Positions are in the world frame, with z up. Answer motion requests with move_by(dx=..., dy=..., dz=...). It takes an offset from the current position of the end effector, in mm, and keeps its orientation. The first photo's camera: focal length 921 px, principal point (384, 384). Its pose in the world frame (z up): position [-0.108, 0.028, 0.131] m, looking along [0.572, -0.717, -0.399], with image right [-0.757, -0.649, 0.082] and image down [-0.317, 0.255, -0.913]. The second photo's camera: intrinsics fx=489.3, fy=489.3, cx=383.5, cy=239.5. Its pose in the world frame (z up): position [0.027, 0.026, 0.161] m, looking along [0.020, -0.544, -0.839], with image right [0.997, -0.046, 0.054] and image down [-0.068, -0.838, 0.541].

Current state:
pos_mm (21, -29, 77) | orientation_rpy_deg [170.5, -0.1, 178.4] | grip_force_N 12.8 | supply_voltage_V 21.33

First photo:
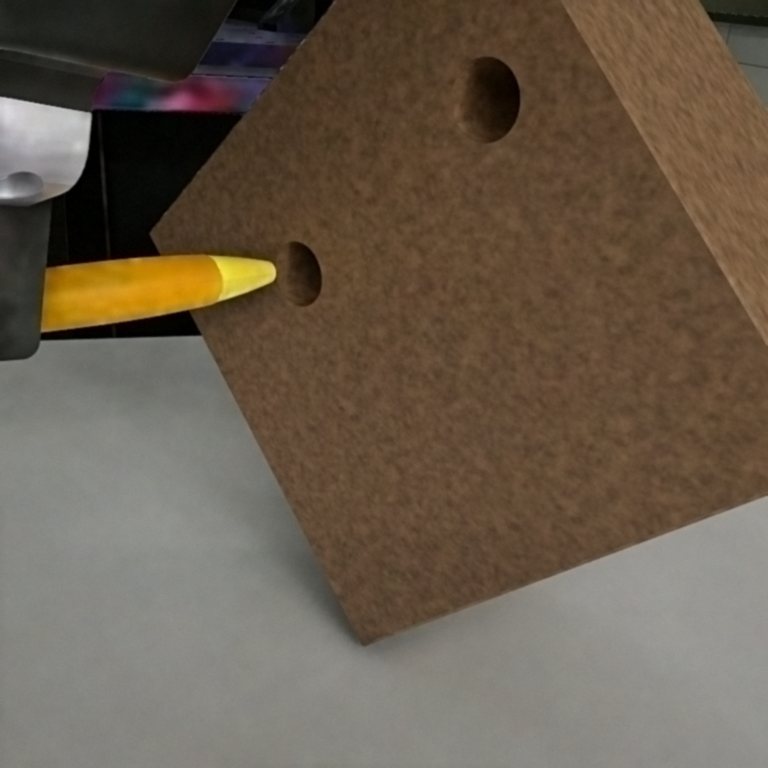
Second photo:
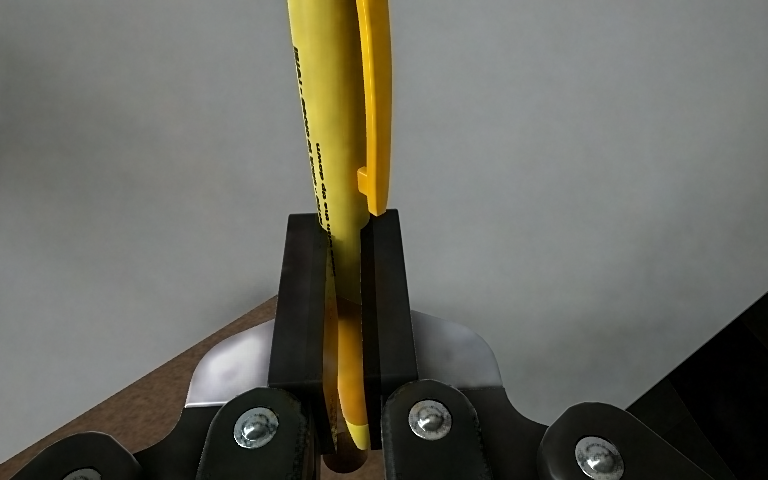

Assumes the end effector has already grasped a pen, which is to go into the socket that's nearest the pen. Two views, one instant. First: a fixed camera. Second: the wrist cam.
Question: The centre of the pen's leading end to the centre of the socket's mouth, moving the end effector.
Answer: move_by(dx=-5, dy=-3, dz=0)
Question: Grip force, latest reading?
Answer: 12.8 N
